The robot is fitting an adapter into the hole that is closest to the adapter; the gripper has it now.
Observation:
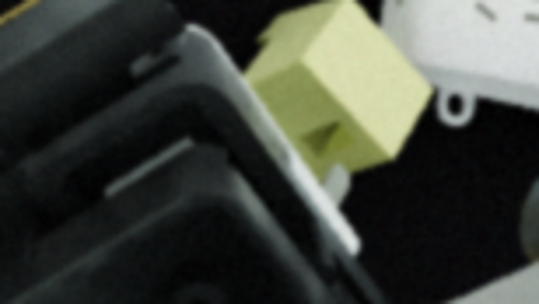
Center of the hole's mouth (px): (327, 139)
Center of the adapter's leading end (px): (321, 174)
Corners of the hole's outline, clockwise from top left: (298, 136), (337, 120), (357, 142), (318, 157)
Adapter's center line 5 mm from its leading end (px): (313, 189)
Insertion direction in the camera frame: [0.47, -0.63, 0.62]
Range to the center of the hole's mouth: 24.0 cm
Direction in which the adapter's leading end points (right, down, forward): [0.41, -0.61, 0.68]
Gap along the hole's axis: 9.3 mm
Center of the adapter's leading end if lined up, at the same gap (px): (310, 166)
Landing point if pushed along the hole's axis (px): (339, 146)

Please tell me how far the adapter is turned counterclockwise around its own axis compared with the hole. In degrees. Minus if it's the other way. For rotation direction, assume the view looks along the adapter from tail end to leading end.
-12

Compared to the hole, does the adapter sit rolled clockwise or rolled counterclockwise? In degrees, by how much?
Clockwise, 12°

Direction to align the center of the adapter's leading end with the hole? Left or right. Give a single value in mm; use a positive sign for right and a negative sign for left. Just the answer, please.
-3.2
